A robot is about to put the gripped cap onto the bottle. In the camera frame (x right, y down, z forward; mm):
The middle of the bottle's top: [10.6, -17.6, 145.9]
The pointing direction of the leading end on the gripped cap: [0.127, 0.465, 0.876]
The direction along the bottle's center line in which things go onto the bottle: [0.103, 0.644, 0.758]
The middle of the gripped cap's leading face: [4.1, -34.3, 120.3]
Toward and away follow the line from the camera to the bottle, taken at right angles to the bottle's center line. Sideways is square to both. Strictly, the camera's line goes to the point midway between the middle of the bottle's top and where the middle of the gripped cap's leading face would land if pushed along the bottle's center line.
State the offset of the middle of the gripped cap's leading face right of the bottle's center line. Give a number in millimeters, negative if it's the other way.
-3.4
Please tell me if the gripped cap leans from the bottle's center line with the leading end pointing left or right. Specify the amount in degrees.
right, 2 degrees
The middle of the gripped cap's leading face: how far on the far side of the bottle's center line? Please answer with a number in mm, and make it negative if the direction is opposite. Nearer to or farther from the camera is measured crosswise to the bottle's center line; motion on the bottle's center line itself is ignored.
-3.8
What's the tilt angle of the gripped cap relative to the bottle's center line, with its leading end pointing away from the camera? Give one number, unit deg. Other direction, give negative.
+12
